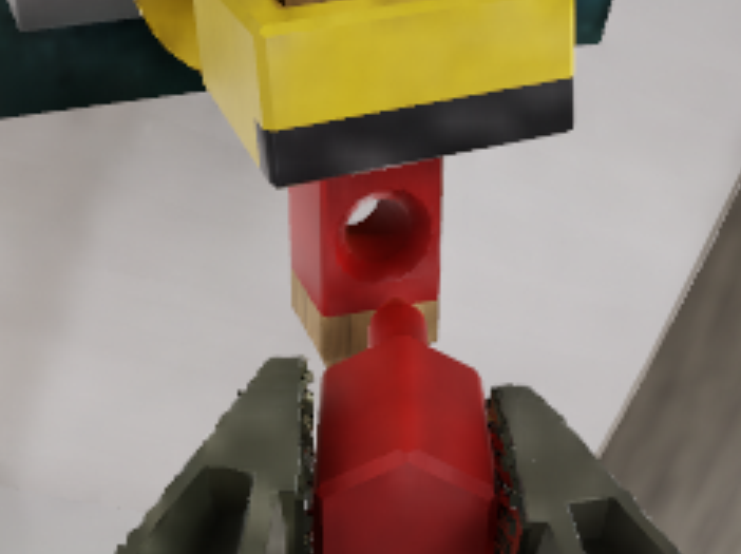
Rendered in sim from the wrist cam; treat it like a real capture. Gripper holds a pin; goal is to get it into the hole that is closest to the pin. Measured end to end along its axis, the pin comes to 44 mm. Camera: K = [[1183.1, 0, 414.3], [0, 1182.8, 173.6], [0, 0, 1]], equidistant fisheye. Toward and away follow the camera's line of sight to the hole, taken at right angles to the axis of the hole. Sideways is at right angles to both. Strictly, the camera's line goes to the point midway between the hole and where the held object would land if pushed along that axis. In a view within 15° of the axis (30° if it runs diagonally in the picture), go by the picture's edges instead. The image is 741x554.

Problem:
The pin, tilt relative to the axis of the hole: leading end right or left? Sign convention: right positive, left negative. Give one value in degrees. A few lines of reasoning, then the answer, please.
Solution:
Leading end at [397, 307]
30 mm back along its center line: [401, 449]
If it were straight, that would be at [496, 439]
The difference has a component of 79.9 px left
At about 9.76 px/mm, that's 79.9 / 9.76 = 8.2 mm
Its tail end leans asin(8.2 / 30) = 16° that way, so its leading end points right
Answer: 16

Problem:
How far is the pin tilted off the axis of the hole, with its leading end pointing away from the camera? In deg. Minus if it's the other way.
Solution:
11

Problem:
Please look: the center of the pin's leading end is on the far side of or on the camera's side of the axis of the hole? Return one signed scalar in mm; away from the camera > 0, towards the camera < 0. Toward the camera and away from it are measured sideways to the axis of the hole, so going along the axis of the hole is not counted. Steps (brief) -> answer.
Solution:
Leading end at [397, 307], hole at [383, 237]
Gap along the axis ≈ 3.4 mm
Pushed straight in, it lands at [388, 295]
Its miss has a component of 48.5 px away from the camera
Scale that way ≈ 6.77 px/mm
Offset = 48.5 / 6.77 = 7.2 mm
Answer: 7.2

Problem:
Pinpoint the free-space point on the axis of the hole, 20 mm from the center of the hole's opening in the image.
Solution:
[444, 311]

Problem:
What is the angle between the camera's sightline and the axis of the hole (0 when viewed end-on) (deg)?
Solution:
32°

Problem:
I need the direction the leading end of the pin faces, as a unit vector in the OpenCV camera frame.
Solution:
[-0.03, -0.38, 0.92]
